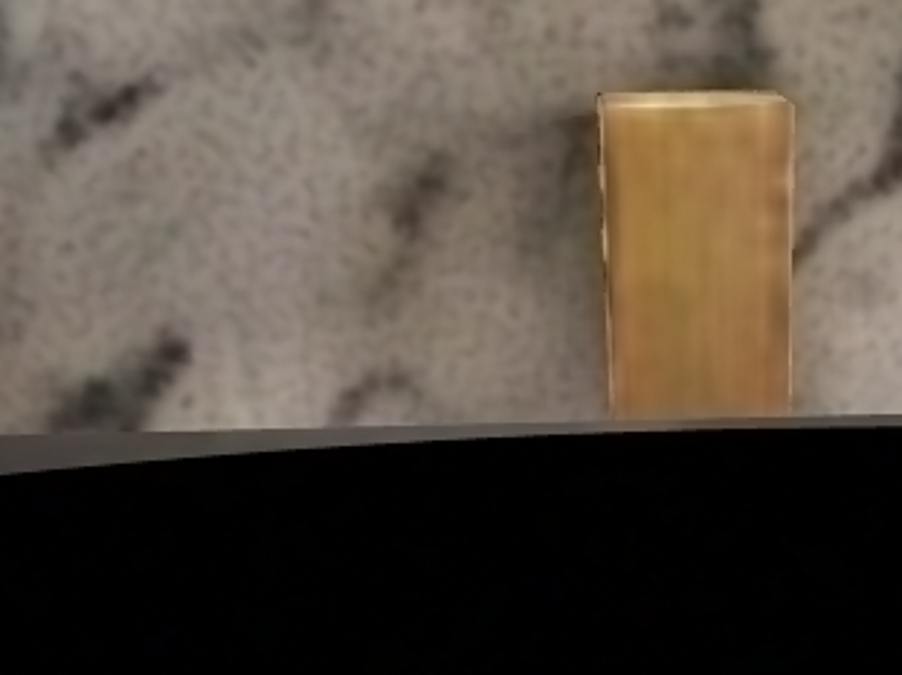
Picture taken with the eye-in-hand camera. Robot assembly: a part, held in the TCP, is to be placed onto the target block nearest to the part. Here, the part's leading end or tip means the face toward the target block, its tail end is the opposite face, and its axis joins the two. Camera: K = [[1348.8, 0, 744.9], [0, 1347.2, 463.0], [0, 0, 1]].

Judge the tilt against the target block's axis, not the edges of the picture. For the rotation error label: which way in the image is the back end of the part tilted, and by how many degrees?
Right, 5°
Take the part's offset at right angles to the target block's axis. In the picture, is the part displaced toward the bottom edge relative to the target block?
Yes
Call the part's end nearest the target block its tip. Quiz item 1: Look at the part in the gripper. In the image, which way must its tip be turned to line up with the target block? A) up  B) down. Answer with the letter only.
B
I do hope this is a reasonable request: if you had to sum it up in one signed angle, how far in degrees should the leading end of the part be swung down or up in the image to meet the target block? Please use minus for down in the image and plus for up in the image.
-13°
